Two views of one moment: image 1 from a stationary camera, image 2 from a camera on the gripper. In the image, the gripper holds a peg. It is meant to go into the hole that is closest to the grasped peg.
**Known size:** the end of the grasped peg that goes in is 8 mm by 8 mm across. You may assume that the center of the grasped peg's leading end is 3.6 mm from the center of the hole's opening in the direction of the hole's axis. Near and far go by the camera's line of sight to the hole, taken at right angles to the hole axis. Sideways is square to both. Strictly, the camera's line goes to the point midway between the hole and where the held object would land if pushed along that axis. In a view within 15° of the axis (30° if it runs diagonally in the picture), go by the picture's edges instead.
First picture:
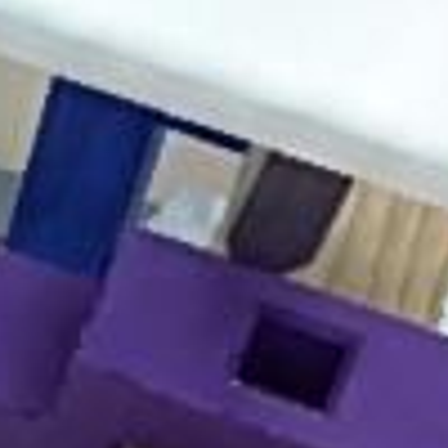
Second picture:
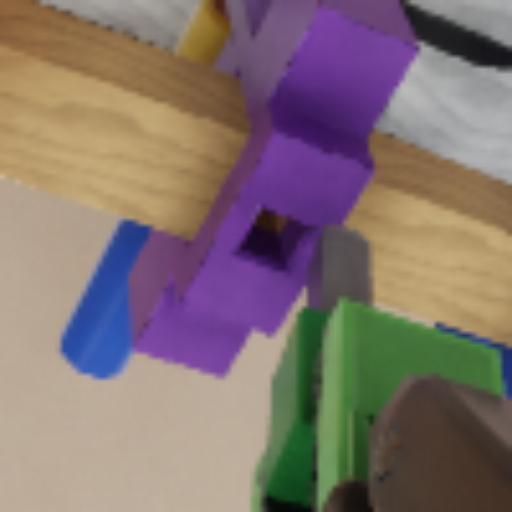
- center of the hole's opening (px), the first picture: [292, 357]
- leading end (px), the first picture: [259, 247]
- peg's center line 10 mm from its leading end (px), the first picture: [289, 187]
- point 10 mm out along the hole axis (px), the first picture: [319, 284]
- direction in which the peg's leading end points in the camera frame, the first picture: [-0.08, 0.43, 0.90]
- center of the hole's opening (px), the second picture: [274, 240]
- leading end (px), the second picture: [338, 238]
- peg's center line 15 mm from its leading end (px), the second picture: [338, 297]
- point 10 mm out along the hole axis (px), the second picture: [282, 277]
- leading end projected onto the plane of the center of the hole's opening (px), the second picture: [335, 225]
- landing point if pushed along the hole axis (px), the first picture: [250, 273]
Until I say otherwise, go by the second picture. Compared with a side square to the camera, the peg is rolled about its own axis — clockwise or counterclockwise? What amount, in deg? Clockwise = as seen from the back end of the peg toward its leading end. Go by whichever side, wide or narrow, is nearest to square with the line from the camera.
Unclear from this view: probably between 36° clockwise and 6° clockwise. I'd look again from closer, or from another side.
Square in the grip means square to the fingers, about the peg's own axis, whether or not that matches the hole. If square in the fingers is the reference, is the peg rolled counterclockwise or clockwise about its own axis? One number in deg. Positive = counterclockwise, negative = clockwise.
5
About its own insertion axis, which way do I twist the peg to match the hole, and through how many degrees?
Clockwise, through 11 degrees.
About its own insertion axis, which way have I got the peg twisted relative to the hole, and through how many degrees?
Counterclockwise, through 11 degrees.
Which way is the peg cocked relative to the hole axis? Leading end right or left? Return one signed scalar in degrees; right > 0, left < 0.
9
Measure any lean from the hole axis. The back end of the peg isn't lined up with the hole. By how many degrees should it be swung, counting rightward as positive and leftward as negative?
+9°
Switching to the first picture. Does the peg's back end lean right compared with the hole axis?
yes
